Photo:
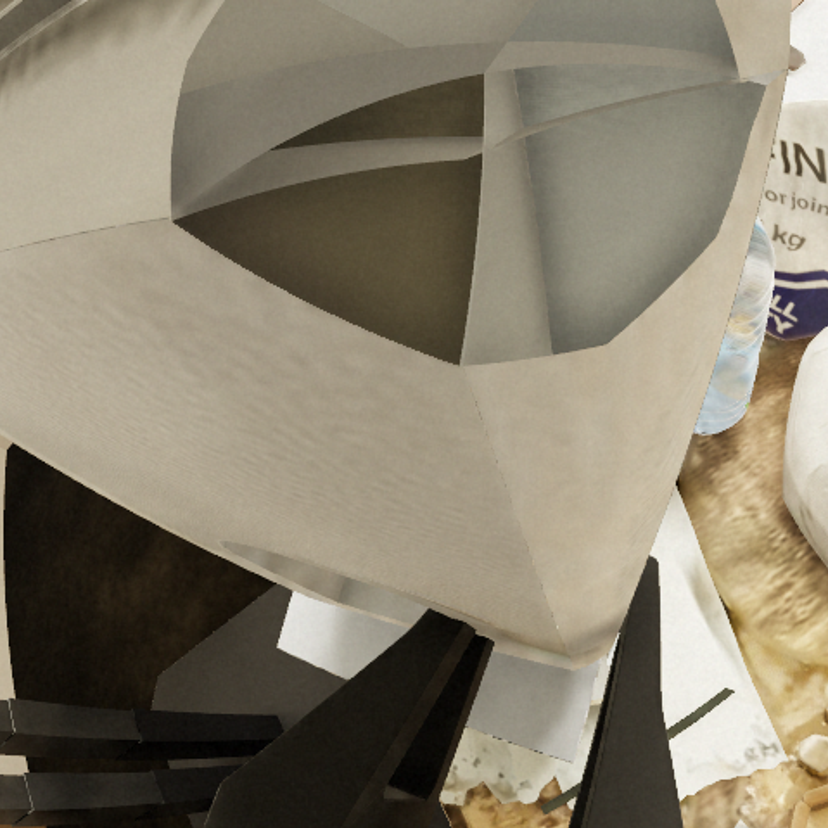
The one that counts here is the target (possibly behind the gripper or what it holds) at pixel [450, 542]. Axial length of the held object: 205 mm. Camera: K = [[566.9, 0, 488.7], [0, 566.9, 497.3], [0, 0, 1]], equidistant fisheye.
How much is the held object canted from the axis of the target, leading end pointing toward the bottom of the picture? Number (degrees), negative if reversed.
1
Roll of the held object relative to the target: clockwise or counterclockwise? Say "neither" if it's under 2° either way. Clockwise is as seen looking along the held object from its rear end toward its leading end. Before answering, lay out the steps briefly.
Across its leading end, its midline runs from (338, 451) to (645, 511)
Matched to the target, that would run from (339, 448) to (644, 514)
So it's rolled about 1° counterclockwise
Answer: neither
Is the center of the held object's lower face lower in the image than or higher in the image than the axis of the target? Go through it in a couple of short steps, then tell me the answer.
Leading end at (480, 478), target at (450, 542)
Gap along the axis ≈ 24.9 mm
Pushed straight on, it lands at (501, 503)
Its miss has a component of 34.3 px toward the top of the picture
Scale that way ≈ 2.67 px/mm
Offset = 34.3 / 2.67 = 12.8 mm
Answer: Higher
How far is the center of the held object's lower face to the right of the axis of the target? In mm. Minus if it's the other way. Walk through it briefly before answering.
Leading end at (480, 478), target at (450, 542)
Gap along the axis ≈ 24.9 mm
Pushed straight on, it lands at (501, 503)
Its miss has a component of 51.2 px right
Scale that way ≈ 2.67 px/mm
Offset = 51.2 / 2.67 = 19.2 mm
Answer: 19.2
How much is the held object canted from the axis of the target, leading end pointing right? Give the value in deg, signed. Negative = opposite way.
-8
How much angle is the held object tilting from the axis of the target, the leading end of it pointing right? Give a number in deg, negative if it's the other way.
-8
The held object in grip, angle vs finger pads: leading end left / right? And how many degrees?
0°
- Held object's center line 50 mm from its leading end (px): (443, 398)
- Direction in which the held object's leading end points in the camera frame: [0.16, 0.35, 0.92]
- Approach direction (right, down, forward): [0.29, 0.32, 0.90]
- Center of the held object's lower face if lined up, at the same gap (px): (423, 522)
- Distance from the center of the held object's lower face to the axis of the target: 23.1 mm
